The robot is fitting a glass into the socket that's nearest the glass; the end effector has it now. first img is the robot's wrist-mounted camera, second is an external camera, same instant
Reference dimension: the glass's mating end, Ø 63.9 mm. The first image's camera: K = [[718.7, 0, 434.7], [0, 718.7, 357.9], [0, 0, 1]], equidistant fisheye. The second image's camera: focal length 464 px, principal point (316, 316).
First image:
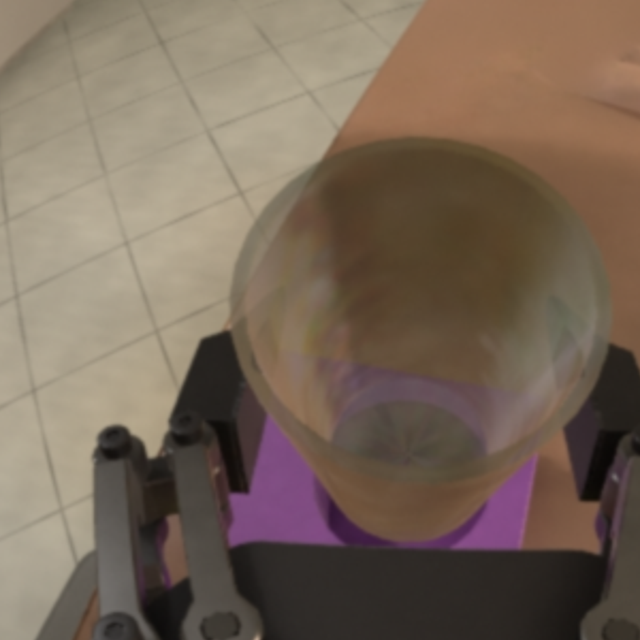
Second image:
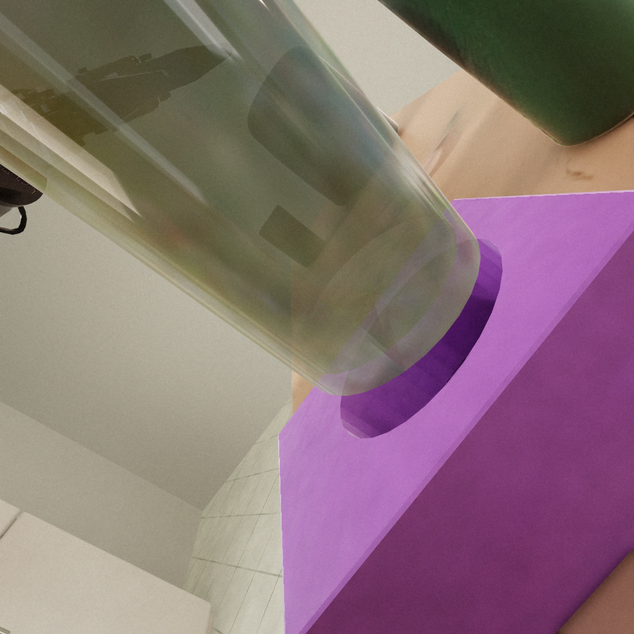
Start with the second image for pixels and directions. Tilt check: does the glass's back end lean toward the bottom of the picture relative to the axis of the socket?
no
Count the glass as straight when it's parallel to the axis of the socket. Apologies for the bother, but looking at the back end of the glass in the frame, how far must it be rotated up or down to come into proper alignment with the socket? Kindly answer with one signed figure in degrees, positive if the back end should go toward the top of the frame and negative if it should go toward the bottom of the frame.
-7°
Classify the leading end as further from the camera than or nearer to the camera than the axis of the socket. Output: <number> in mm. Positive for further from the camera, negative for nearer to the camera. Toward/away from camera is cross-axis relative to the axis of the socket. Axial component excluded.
+3.2
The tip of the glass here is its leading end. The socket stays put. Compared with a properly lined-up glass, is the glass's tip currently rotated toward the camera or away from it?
The tip is rotated 12° away from the camera.
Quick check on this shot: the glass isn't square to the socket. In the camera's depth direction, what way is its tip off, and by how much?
Away from the camera, 12°
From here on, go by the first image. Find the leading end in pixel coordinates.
(408, 457)
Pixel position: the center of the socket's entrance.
(401, 476)
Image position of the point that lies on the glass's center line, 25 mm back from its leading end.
(409, 440)
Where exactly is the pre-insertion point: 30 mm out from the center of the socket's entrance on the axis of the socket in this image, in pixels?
(395, 439)
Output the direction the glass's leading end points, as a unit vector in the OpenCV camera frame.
[-0.05, 0.36, 0.93]
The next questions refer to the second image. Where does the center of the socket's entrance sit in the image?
(410, 334)
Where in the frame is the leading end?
(383, 303)
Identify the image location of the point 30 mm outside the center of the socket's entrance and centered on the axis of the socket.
(327, 274)
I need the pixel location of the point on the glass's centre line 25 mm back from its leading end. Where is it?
(324, 246)
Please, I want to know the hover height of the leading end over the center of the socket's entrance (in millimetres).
11.0
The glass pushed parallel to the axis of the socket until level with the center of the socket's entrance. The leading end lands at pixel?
(412, 324)
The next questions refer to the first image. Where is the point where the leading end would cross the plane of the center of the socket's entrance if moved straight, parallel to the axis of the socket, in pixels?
(410, 470)
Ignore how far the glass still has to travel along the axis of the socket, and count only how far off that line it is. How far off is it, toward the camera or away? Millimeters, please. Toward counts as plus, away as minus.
-2.1 mm
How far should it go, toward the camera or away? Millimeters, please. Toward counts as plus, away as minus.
+2.1 mm
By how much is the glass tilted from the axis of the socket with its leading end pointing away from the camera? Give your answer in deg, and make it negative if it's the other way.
+14
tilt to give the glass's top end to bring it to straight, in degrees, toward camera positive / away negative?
-14°
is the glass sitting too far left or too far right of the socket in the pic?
too far right
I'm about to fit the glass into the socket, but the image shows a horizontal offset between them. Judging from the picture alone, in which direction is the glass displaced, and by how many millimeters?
Right, 3.6 mm.
